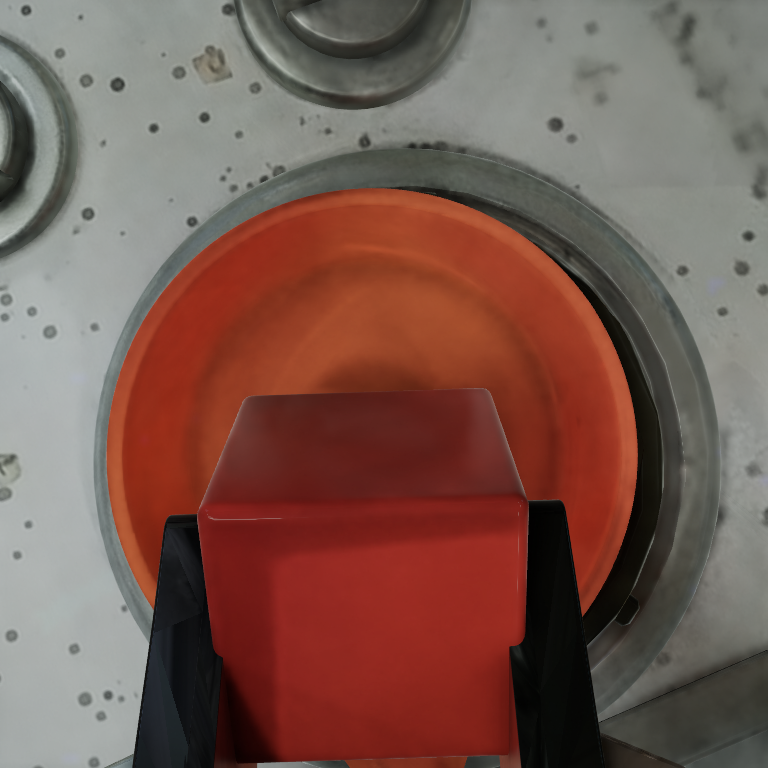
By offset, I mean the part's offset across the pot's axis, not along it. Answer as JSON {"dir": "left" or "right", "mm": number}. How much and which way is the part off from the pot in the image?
{"dir": "right", "mm": 0.9}
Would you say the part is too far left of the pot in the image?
No
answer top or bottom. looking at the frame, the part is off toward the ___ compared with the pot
bottom
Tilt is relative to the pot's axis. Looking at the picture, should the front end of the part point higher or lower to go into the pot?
lower
